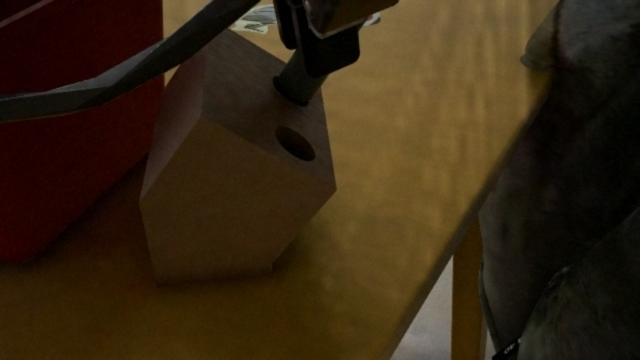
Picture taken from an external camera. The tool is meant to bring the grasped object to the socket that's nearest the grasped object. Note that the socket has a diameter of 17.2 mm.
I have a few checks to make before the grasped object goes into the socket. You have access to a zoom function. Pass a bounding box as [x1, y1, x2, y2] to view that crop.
[240, 50, 340, 150]
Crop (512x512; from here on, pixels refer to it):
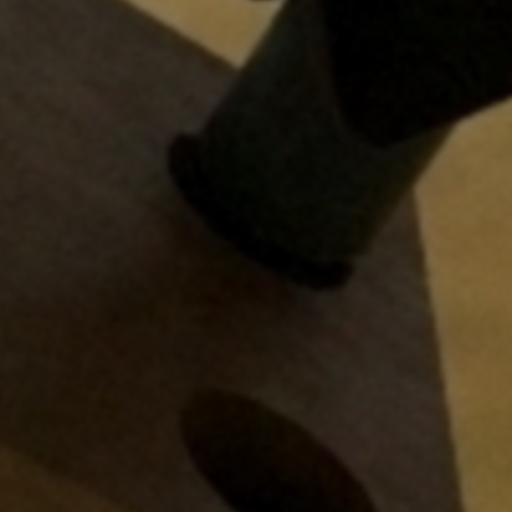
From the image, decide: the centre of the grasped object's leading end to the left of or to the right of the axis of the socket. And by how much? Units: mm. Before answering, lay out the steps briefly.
Leading end at [278, 202], socket at [260, 211]
Gap along the axis ≈ 0.9 mm
Pushed straight in, it lands at [271, 211]
Its miss has a component of 9.4 px right
Scale that way ≈ 13.11 px/mm
Offset = 9.4 / 13.11 = 0.7 mm
Answer: Right, 0.7 mm
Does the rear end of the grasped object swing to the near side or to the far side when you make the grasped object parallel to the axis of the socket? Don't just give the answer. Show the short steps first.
If it were straight, the grasped object would be seen about 68° from end-on
It's seen about 64° from end-on
Its rear end leans 68 - 64 = 4° to the near side, so its leading end points to the far side
Answer: Far side
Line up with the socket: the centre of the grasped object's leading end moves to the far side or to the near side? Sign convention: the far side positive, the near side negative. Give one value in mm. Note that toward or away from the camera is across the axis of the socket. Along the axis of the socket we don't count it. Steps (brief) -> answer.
Leading end at [278, 202], socket at [260, 211]
Gap along the axis ≈ 0.9 mm
Pushed straight in, it lands at [271, 211]
Its miss has a component of 7.3 px to the far side
Scale that way ≈ 4.99 px/mm
Offset = 7.3 / 4.99 = 1.5 mm
Answer: -1.5
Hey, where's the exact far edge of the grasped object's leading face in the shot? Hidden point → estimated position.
[305, 167]
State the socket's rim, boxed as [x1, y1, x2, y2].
[166, 134, 352, 290]
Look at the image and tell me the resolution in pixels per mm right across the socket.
13.1
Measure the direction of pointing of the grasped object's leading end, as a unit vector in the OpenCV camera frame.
[-0.52, 0.69, 0.51]
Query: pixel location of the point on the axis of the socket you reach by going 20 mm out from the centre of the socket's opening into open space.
[412, 13]
